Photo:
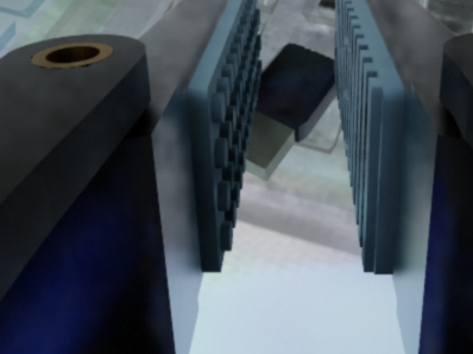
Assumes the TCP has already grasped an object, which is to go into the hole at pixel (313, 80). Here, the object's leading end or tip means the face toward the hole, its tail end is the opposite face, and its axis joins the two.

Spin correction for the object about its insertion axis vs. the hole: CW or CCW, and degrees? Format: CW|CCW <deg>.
CCW 14
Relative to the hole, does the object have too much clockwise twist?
Yes.
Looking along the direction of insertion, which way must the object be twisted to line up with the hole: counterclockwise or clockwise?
counterclockwise
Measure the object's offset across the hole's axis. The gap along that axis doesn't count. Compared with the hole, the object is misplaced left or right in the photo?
Left
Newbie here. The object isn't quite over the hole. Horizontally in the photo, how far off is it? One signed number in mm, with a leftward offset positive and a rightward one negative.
+7 mm
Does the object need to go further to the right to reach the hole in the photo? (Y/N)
Y
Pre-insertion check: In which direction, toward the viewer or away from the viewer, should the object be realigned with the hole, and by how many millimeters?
Away from the viewer, 17 mm
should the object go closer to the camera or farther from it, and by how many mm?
farther from the camera, 17 mm
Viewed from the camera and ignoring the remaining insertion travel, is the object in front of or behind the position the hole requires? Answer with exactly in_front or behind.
in_front
